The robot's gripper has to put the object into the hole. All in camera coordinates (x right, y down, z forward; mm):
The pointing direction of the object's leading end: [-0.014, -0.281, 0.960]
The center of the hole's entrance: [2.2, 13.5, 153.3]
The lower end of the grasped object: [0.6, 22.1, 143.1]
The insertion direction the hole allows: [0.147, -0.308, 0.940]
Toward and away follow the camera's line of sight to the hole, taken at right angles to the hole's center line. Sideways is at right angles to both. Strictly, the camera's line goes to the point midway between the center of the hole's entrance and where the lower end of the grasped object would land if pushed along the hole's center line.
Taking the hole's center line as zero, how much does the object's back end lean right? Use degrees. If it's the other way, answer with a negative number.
8
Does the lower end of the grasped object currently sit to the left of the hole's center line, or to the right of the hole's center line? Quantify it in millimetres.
1.7 mm right
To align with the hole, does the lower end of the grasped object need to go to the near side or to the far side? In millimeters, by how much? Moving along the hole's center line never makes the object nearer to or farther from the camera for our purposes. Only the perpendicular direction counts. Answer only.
4.8 mm to the near side
